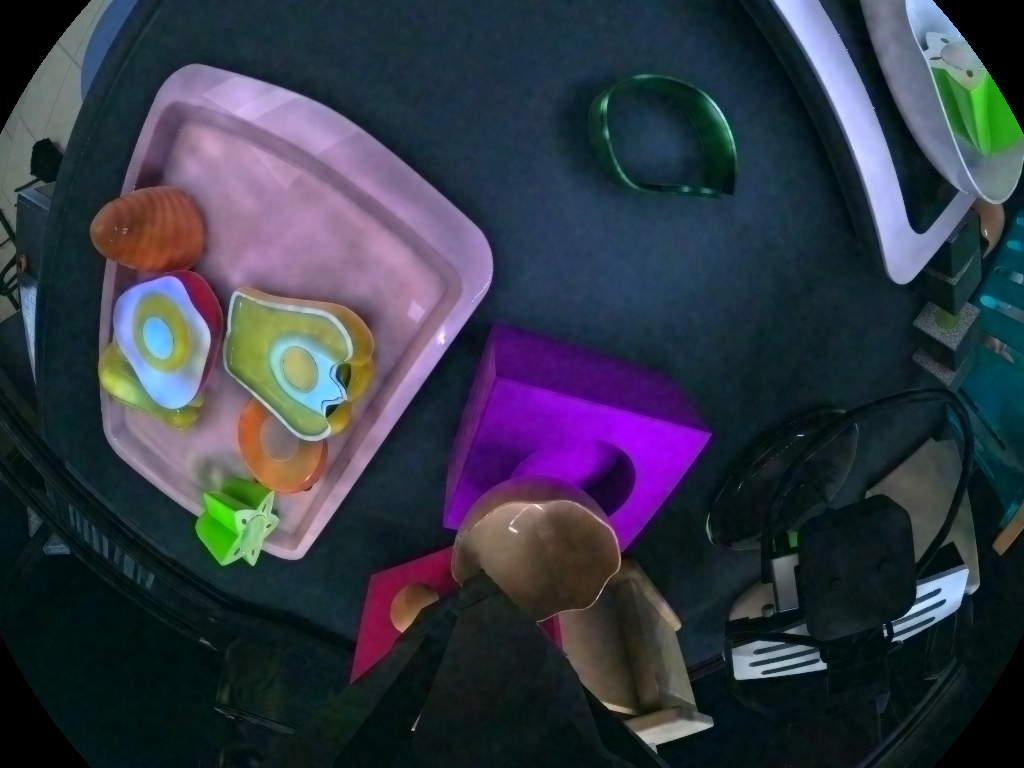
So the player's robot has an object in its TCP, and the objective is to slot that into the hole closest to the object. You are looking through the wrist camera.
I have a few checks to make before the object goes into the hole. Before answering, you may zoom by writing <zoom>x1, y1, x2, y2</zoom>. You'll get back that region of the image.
<zoom>360, 340, 690, 670</zoom>
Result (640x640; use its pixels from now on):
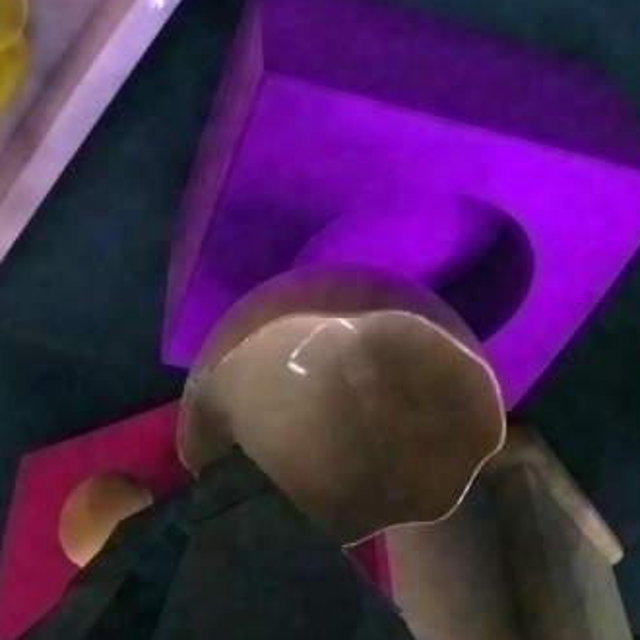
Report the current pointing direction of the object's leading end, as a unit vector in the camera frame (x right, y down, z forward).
[-0.01, -0.29, 0.96]
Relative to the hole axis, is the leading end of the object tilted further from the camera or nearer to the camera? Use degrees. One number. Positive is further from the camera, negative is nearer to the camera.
14.4
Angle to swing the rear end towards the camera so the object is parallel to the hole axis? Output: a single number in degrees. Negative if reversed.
-14.4
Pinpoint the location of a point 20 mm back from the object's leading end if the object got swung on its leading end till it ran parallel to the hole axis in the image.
(343, 422)
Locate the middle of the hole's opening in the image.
(411, 291)
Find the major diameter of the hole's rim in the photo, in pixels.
256
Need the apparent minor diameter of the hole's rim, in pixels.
172
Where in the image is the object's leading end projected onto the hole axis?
(416, 314)
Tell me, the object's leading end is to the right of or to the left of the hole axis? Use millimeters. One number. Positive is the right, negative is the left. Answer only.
-14.4
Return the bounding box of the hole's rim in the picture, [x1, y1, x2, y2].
[282, 192, 534, 370]
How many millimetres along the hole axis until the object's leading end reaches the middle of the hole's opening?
5.4 mm
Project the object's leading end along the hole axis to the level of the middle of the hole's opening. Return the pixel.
(328, 302)
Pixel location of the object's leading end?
(331, 325)
